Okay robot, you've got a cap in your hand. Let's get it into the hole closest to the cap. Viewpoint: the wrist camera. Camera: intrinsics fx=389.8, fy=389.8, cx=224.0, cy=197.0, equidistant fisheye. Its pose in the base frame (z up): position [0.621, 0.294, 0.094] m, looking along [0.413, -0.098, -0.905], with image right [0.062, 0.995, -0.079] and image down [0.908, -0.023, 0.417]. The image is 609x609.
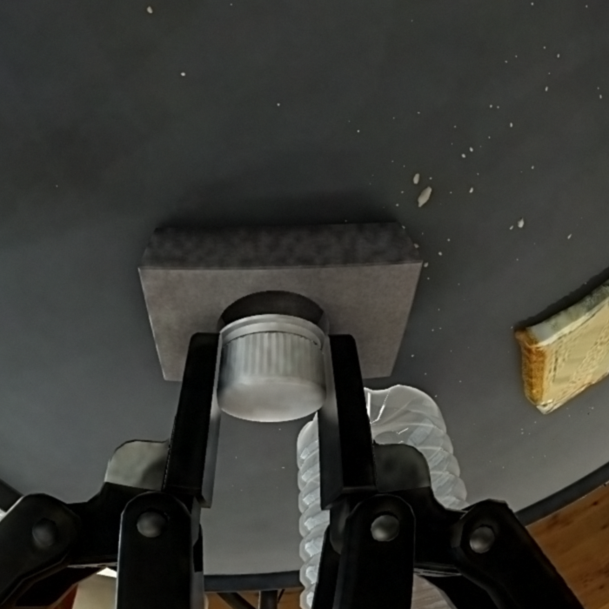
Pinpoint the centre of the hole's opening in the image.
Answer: (272, 334)
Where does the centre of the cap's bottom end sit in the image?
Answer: (270, 344)
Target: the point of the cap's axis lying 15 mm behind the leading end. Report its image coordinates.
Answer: (270, 399)
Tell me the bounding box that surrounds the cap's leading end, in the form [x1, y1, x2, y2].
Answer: [215, 312, 326, 369]
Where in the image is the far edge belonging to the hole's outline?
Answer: (273, 370)
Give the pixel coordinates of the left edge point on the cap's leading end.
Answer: (215, 344)
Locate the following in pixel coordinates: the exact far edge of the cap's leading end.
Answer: (271, 369)
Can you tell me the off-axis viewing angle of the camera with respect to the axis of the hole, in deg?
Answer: 45°
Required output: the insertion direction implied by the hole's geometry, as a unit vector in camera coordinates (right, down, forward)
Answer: [0.08, -0.42, 0.91]
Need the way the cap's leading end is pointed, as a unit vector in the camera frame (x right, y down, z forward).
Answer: [0.08, -0.60, 0.80]
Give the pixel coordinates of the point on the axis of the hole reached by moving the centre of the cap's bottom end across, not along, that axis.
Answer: (272, 342)
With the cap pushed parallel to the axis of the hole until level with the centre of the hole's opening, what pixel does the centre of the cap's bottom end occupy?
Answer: (270, 335)
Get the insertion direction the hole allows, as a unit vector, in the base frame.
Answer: [0.00, 0.00, -1.00]
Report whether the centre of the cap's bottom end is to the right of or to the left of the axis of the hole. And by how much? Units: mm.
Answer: left, 0.5 mm
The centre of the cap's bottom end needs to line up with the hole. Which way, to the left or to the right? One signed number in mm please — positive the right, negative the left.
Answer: +0.5
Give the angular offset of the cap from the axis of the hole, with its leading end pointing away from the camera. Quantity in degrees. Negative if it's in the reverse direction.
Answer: -12
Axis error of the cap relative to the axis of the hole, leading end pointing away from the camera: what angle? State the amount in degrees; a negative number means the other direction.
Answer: -12
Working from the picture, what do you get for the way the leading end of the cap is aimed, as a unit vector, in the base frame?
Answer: [-0.21, 0.01, -0.98]
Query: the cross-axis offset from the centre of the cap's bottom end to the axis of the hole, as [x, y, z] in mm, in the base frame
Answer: [-0.6, 0.5, 0.0]
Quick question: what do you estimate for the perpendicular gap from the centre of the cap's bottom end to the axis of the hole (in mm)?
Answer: 0.8 mm
